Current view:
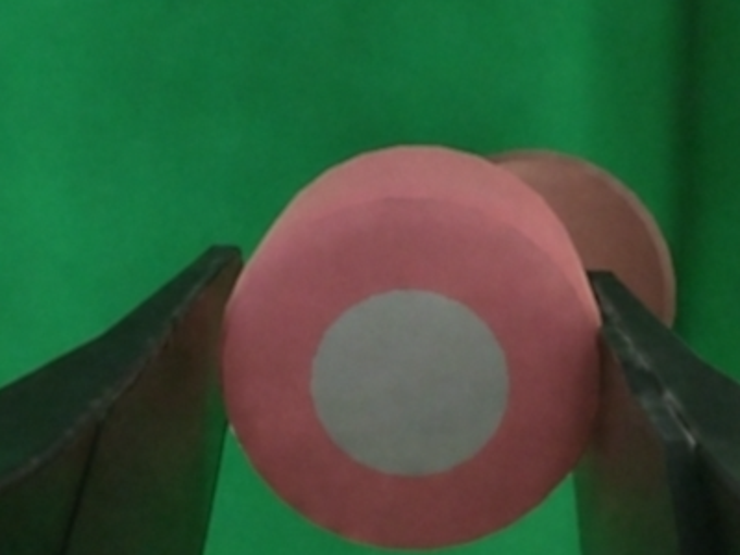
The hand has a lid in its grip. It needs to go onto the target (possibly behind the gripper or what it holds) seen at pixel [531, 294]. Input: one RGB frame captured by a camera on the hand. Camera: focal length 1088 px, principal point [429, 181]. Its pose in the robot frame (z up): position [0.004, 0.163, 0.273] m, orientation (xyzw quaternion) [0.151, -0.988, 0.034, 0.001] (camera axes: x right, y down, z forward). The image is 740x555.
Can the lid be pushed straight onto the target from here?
Not yet. Tilt the lid's rear end 2° right and 16° up in the image, pivoting on its leading end. Move the lid 16.0 mm right and 1.8 mm up in the image. Then guide it straight on.
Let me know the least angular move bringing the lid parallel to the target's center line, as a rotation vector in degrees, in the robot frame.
[16, 2, 0]
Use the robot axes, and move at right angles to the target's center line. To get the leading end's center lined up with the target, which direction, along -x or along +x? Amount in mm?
-x, 14.8 mm
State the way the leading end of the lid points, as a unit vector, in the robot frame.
[0.04, -0.28, -0.96]
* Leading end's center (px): [418, 310]
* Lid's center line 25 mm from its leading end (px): [409, 384]
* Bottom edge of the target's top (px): [531, 442]
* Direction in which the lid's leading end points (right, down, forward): [0.03, -0.21, 0.98]
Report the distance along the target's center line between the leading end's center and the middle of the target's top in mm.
Hard to tell when looking along the axis: probably 6 to 23 mm. A look from the side would help.
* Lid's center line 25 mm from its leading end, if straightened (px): [419, 322]
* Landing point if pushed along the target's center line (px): [418, 306]
